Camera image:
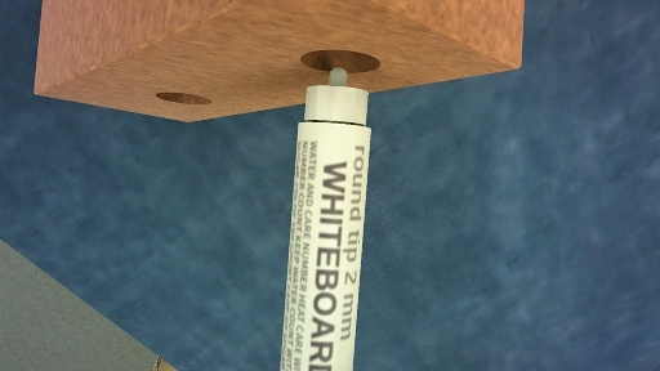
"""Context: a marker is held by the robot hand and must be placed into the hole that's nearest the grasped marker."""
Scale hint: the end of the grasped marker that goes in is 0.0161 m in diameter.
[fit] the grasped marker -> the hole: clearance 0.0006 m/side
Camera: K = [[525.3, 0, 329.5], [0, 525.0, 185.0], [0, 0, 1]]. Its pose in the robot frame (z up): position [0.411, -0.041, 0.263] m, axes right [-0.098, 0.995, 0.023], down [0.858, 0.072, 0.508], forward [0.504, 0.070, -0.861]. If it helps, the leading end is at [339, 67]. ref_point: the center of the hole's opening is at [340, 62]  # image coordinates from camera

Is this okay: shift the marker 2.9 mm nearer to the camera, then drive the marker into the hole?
Not yet. Swing the marker's back end 5 degrees nearer to the camera, pivoting on its leading end. Then make that move, and slide it straight in.
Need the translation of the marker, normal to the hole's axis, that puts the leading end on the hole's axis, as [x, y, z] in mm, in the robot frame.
[-1.6, 0.1, 2.4]
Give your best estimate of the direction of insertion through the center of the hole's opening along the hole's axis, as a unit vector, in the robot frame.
[-0.84, 0.00, -0.55]
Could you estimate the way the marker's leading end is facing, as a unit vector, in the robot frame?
[-0.88, 0.00, -0.47]
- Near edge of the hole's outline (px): [341, 50]
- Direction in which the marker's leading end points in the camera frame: [0.07, -1.00, -0.04]
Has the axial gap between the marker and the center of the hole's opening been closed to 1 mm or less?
Yes
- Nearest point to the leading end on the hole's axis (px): [340, 63]
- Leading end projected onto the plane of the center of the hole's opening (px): [339, 65]
